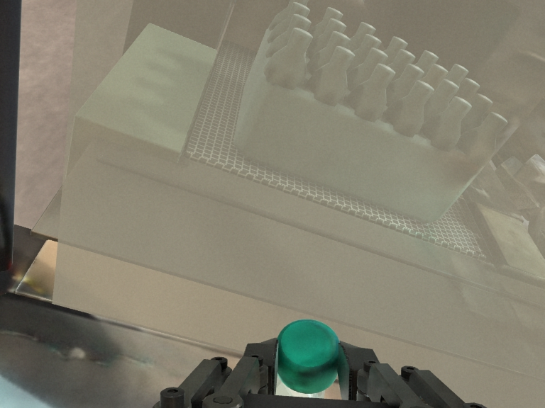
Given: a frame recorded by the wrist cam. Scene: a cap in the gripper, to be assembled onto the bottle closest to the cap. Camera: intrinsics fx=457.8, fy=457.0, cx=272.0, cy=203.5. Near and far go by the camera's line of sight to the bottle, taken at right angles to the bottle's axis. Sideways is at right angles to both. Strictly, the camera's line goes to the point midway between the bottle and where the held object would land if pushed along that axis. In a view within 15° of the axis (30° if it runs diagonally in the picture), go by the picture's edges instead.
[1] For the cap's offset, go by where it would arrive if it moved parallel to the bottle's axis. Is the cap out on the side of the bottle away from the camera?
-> Yes
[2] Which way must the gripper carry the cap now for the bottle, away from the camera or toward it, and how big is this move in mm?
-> Toward the camera, 1.4 mm.
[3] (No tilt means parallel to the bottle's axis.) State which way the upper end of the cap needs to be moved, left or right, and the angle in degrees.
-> Right, 19 degrees
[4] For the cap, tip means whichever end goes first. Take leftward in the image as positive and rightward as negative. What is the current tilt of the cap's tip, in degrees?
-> -19°
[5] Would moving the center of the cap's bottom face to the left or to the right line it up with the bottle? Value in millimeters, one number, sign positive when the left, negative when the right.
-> -3.3
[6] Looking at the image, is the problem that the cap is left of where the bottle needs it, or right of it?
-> It's left of it.
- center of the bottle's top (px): (303, 379)
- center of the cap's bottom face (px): (306, 365)
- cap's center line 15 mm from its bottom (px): (308, 346)
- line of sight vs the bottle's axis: 39 degrees
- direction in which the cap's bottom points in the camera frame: [0.00, 0.80, 0.60]
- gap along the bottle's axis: 7.8 mm
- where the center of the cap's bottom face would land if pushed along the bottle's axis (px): (300, 373)
